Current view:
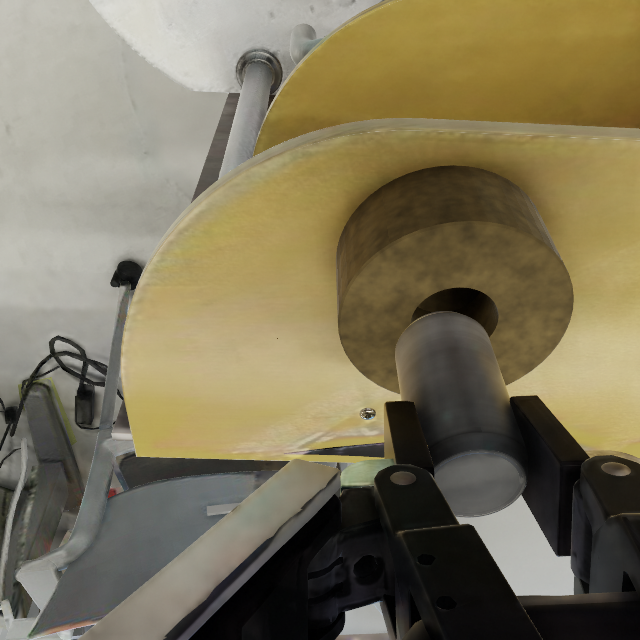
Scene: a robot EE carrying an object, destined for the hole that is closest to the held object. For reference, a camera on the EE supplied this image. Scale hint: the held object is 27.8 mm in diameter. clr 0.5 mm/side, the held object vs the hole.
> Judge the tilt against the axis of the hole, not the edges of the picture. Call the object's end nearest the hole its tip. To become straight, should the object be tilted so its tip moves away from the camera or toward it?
It should be tilted so its tip moves toward the camera.
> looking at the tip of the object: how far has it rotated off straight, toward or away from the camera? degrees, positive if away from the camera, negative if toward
+4.6°
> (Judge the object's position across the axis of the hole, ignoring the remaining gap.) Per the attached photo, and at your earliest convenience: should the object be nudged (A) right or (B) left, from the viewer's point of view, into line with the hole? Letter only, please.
A
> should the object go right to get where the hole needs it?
yes
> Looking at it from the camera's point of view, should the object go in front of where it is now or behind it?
behind
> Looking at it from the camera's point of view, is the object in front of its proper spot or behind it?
front
